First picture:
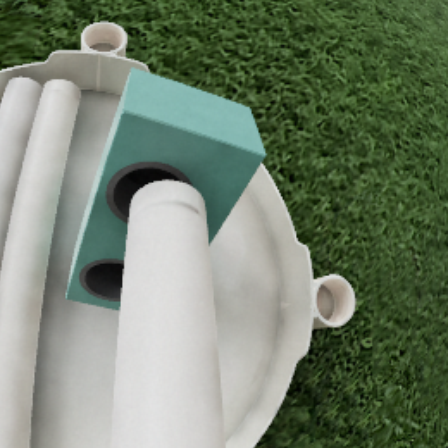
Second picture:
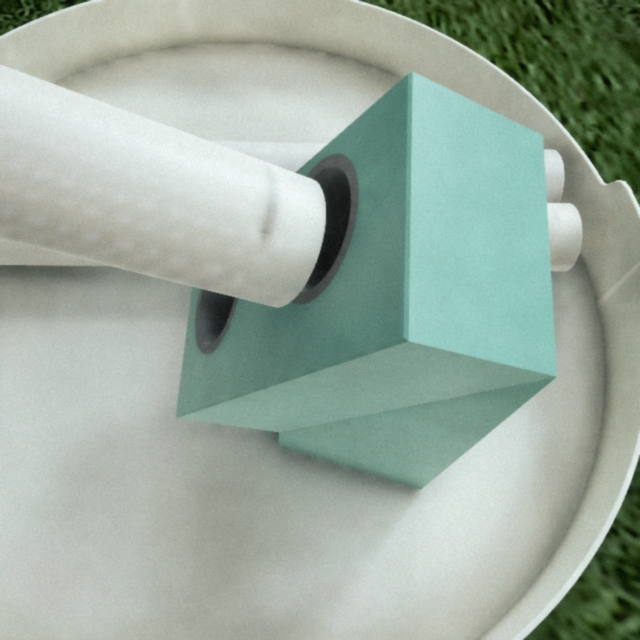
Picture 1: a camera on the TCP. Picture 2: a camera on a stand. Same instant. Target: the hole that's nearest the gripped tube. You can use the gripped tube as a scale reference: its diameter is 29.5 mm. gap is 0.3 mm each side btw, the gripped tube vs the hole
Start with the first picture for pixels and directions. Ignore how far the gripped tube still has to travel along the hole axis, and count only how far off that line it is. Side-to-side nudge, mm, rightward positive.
-7.1 mm

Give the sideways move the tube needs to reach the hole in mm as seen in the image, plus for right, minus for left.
-7.1 mm

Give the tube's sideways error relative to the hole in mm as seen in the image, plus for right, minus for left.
+7.1 mm
